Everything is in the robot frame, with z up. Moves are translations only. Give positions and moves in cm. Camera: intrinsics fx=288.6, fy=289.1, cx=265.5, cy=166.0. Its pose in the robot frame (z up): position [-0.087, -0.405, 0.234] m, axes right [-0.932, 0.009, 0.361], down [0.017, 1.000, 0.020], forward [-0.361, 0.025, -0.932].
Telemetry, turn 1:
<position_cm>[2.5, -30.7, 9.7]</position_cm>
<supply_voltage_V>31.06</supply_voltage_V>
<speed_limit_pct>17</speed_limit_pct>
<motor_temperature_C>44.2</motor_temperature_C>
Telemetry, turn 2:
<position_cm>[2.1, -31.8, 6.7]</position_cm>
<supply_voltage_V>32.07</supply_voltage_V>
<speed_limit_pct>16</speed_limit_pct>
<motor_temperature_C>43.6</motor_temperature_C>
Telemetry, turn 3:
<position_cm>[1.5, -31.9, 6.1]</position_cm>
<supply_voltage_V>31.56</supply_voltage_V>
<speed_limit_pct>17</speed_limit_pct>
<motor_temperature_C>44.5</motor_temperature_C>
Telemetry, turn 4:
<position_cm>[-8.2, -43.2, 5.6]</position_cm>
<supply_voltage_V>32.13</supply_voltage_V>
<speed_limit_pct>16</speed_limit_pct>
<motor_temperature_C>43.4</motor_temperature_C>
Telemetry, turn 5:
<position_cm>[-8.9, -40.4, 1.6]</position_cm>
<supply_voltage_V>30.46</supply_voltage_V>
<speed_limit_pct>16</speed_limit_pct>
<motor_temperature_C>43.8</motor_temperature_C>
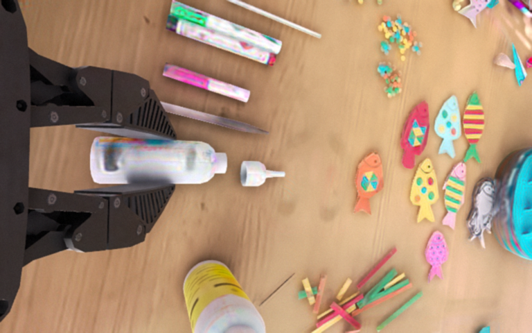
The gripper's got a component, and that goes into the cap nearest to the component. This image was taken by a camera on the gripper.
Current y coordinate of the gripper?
-40.4 cm

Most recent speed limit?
16%
